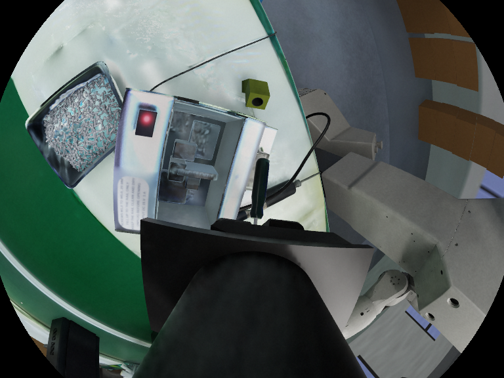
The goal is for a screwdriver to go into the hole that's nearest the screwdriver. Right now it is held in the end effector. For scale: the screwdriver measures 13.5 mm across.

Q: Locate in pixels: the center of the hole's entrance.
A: [257, 102]
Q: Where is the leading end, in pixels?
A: [263, 159]
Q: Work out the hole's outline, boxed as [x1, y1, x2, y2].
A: [252, 97, 262, 106]
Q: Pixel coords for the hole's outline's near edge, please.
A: [257, 97]
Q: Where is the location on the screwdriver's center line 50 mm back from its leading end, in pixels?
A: [257, 208]
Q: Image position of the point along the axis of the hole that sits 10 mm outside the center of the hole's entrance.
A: [258, 106]
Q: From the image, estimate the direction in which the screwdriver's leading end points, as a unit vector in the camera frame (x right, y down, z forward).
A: [0.13, -0.95, 0.29]
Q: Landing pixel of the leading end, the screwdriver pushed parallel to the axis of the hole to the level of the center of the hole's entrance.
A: [256, 100]
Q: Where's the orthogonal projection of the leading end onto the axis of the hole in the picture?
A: [263, 161]
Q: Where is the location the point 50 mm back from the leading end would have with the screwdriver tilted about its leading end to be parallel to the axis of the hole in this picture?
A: [267, 206]
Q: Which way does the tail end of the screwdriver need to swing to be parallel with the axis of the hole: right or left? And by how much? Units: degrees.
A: right, 11 degrees
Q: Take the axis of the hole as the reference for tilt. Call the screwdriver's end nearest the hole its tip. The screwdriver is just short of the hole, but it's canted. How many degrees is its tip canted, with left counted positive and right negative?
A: -11°
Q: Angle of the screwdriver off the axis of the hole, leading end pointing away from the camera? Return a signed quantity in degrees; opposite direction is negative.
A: -8
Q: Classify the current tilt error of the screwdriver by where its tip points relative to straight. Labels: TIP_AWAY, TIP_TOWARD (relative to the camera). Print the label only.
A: TIP_TOWARD
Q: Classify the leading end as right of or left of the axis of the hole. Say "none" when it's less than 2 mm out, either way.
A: none
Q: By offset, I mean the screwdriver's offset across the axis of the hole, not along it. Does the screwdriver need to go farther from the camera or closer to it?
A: Farther from the camera, by 3 mm.
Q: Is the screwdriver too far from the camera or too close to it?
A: Too close to the camera, by 3 mm.
